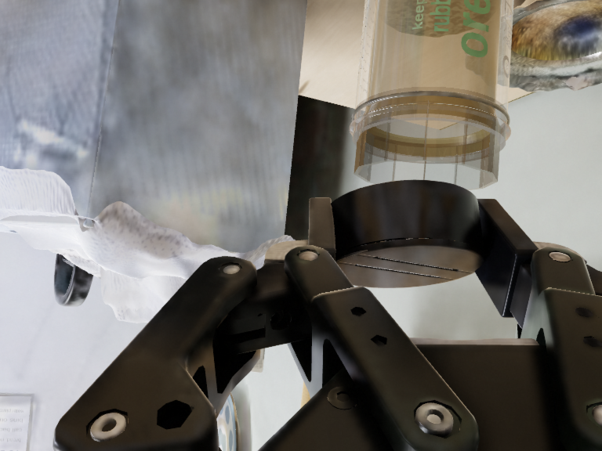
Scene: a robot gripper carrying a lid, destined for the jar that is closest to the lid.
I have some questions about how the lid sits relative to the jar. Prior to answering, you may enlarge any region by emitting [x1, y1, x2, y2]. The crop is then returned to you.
[290, 50, 590, 350]
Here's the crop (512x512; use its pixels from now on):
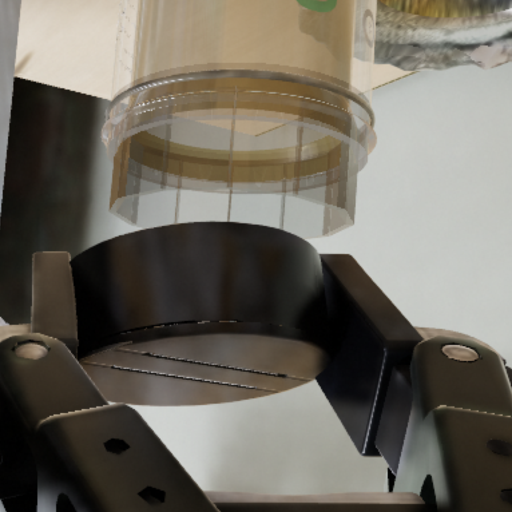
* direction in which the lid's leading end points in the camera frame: [-0.01, -0.93, 0.36]

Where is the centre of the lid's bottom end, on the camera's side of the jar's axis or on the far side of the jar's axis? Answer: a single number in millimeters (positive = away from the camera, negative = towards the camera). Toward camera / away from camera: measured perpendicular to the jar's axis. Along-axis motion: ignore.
+9

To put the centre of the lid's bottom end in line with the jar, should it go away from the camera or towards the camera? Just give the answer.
towards
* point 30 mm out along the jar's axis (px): [214, 381]
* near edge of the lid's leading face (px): [182, 221]
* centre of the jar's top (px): [227, 218]
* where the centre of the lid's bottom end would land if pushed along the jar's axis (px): [190, 227]

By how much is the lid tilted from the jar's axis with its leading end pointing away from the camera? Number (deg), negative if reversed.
+13
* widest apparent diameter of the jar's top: 244 px
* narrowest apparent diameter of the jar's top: 55 px

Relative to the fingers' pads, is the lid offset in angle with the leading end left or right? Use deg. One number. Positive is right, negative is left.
-1

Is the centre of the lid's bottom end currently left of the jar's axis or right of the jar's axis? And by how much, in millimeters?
7 mm left

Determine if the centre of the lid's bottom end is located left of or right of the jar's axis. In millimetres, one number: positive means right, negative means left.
-7
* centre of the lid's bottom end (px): [185, 277]

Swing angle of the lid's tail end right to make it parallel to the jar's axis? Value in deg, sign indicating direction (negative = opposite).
-9

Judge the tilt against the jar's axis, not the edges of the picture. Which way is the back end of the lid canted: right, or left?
It's canted right.
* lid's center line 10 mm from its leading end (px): [190, 326]
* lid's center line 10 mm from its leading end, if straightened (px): [181, 328]
